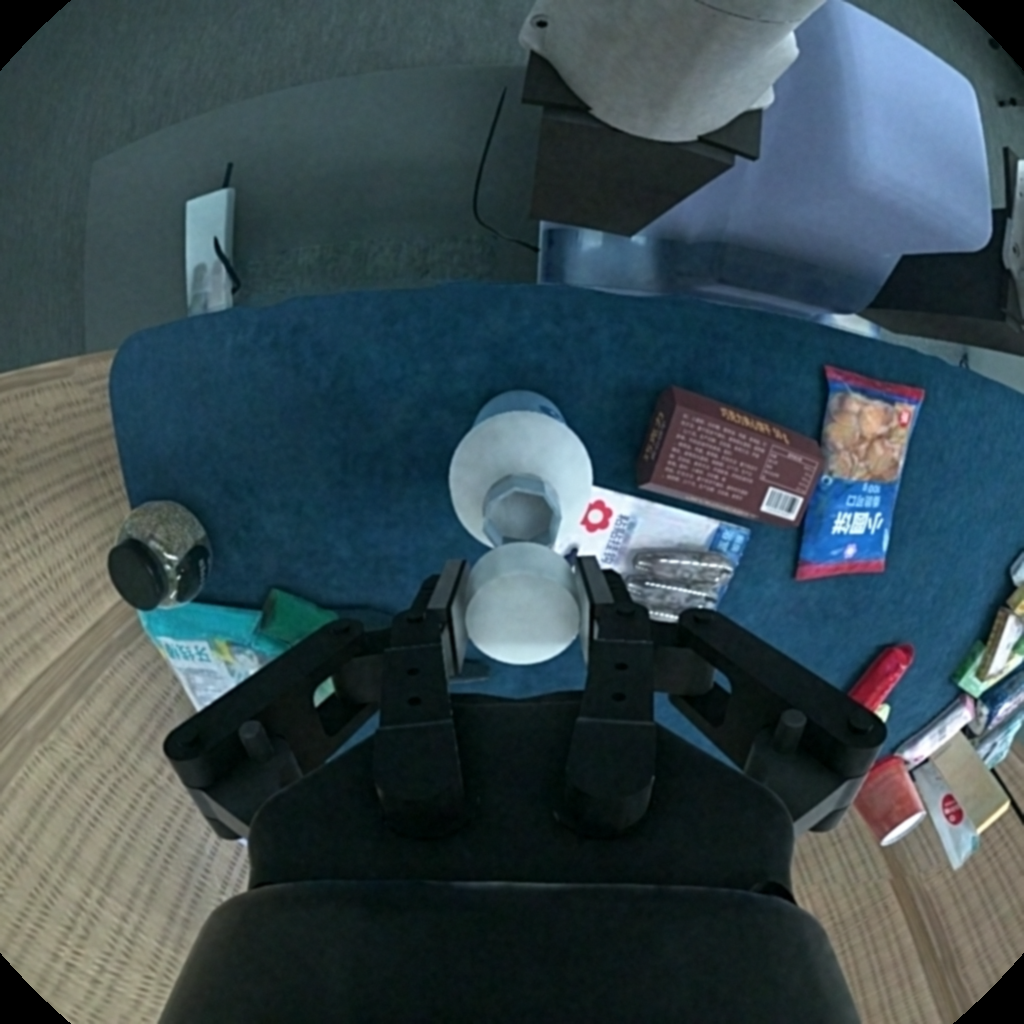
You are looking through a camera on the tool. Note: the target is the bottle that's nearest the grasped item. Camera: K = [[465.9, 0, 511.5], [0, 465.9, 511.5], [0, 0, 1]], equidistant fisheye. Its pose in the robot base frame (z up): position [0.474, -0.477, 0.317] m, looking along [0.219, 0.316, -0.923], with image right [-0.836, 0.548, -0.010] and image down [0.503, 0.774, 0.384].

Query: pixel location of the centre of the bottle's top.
x=521, y=524
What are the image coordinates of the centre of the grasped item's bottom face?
x=522, y=590
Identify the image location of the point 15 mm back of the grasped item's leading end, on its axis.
x=522, y=617
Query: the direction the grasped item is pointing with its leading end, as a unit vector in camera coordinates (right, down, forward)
[0.00, -0.41, 0.91]
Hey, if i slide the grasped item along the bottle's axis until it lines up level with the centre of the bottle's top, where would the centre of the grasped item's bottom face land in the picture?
x=521, y=548
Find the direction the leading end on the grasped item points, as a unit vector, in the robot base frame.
[-0.01, -0.03, -1.00]
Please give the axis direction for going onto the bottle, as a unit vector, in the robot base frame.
[0.00, 0.00, -1.00]
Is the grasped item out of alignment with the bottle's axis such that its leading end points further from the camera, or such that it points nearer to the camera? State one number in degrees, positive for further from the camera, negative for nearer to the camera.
-2
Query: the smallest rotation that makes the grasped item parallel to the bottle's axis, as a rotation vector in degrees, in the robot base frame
[1, -1, 0]
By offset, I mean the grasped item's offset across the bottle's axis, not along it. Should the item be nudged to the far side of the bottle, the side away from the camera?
No
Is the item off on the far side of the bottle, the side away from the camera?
Yes
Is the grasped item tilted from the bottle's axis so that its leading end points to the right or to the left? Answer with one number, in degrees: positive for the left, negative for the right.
0
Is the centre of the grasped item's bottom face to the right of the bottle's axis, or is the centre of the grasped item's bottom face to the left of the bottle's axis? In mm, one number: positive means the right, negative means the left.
-0.3
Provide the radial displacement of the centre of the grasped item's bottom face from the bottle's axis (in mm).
10.0 mm
